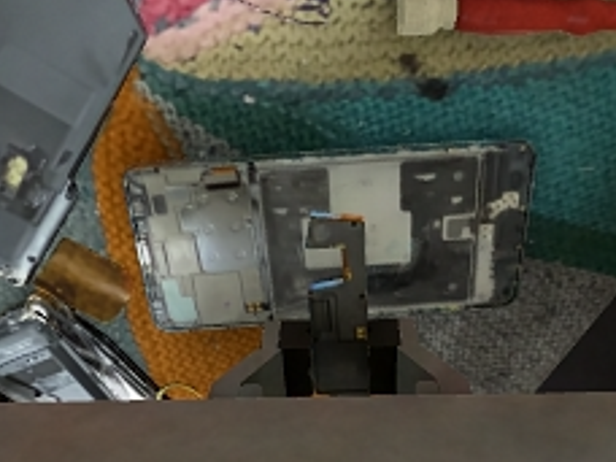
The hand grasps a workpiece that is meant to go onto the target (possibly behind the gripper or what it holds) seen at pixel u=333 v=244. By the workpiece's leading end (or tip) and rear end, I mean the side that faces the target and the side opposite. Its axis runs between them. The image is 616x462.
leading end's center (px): (339, 309)
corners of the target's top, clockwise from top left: (117, 166), (540, 139), (518, 311), (154, 333)
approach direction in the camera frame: [-0.03, -0.52, 0.85]
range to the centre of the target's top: 26.4 cm
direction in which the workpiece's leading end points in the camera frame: [0.03, -0.52, 0.86]
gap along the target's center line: 63.0 mm
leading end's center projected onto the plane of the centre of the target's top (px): (329, 215)

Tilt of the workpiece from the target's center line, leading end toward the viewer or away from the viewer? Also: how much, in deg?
1° away

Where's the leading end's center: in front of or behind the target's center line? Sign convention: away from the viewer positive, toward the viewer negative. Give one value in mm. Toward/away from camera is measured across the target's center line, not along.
-12.9

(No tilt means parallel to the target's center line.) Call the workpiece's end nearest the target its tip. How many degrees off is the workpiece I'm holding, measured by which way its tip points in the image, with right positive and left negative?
3°

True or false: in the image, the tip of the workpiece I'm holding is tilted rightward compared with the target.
True
